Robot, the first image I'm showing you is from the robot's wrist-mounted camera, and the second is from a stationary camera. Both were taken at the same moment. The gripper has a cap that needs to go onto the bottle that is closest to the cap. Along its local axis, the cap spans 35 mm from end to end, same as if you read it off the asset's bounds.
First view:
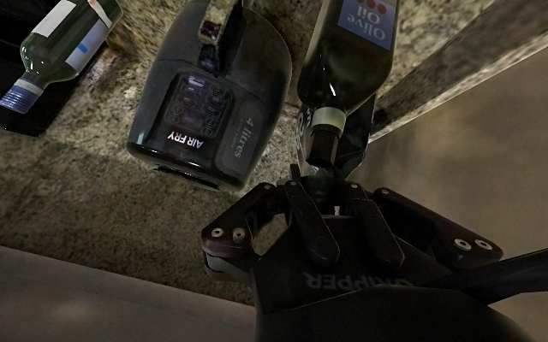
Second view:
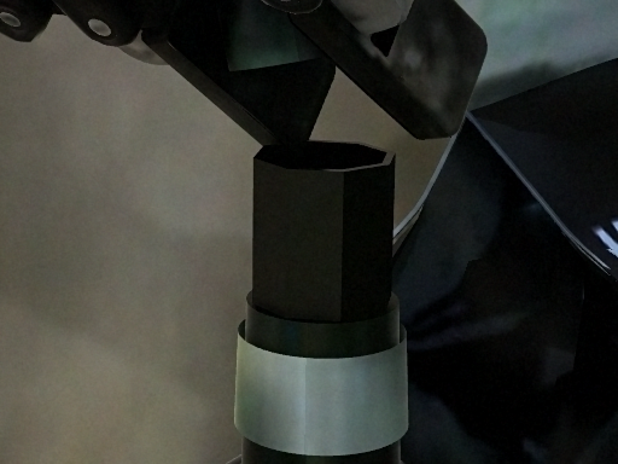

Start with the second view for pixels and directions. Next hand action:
Swing the cap's back end 11.3 degrees right and 7.1 degrees toward the camera, pivoting on its leading end. Shift the cap 1.6 mm right and 3.0 mm away from the camera. Then guide it straight on.
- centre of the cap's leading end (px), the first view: (314, 180)
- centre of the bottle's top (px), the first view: (319, 162)
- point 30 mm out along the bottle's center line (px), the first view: (312, 194)
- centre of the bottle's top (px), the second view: (325, 154)
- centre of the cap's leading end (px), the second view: (317, 54)
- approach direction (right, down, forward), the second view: [-0.01, 0.96, 0.27]
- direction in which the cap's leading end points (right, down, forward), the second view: [0.18, 0.97, 0.14]
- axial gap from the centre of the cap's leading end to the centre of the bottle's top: 18.1 mm
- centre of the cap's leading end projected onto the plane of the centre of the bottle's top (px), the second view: (316, 158)
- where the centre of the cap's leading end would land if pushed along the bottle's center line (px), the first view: (319, 161)

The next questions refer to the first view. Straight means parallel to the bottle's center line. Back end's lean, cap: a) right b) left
a

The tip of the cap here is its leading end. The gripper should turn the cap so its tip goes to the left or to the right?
So the tip goes to the right.
